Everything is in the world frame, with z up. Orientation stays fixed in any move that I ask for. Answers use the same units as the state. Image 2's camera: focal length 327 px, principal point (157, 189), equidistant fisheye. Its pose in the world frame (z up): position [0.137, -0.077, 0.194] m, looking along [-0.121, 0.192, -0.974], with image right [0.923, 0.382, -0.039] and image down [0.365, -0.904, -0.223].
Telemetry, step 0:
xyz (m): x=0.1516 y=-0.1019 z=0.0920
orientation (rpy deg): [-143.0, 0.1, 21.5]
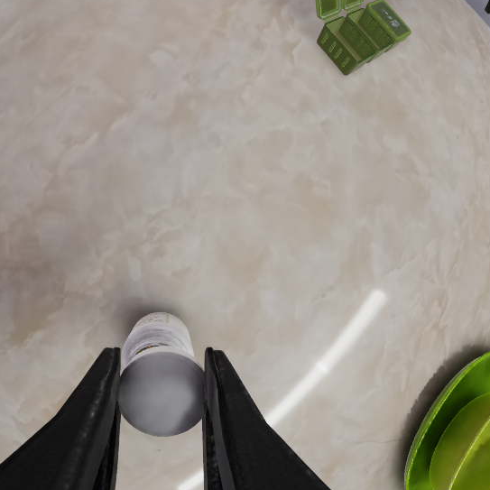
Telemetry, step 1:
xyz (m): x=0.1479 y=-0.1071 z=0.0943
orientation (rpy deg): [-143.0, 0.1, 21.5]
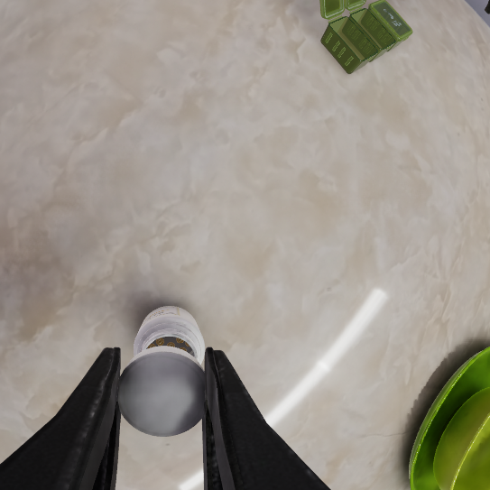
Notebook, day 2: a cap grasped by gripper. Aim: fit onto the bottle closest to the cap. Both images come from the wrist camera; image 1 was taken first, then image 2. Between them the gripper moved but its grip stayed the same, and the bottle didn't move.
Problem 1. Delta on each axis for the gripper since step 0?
x=-0.0037 y=-0.0052 z=0.0023

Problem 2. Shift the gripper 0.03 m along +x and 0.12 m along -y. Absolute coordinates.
x=0.1779 y=-0.2271 z=0.0943
